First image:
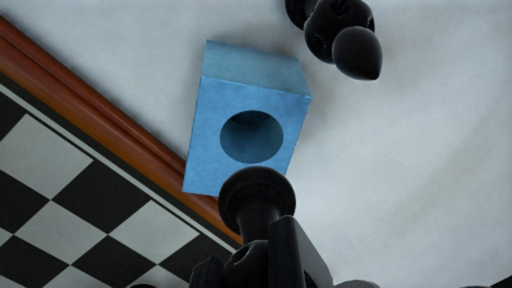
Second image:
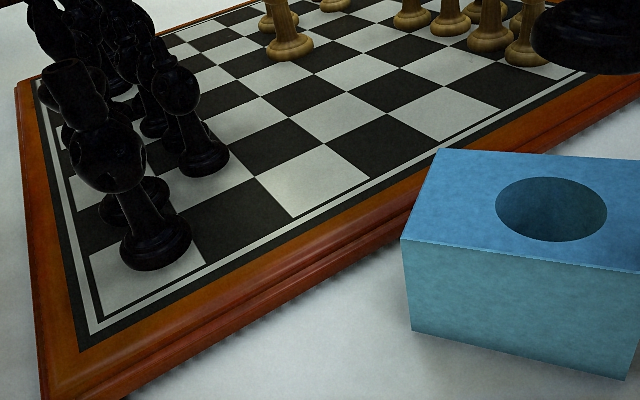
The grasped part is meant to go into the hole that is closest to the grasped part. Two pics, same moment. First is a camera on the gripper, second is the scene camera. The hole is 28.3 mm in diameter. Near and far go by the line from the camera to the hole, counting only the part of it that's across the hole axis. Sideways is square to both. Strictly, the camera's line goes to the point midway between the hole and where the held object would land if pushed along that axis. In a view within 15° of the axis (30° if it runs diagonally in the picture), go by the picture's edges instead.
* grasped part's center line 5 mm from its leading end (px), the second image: (598, 28)
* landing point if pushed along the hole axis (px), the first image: (251, 129)
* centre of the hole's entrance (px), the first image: (251, 138)
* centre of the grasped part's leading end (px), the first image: (256, 198)
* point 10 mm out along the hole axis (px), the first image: (252, 151)
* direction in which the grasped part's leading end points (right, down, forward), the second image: [0.00, 0.77, 0.64]
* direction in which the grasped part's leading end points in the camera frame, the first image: [-0.04, -0.38, 0.92]
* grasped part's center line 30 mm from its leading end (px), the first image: (261, 255)
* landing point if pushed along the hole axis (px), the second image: (566, 206)
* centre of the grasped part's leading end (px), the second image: (590, 51)
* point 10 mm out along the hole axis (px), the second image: (552, 177)
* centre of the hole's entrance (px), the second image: (548, 206)
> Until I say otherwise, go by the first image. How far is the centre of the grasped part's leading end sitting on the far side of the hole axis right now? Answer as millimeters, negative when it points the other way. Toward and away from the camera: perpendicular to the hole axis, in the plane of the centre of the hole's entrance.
-4.4
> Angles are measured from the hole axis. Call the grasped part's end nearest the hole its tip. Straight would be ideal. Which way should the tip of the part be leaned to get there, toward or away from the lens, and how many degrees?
Toward the lens, 11°
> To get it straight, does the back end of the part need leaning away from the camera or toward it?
Away from the camera
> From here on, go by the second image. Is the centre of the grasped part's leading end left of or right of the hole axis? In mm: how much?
right, 4.3 mm
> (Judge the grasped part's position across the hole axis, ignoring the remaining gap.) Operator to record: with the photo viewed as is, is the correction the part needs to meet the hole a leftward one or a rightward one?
Leftward
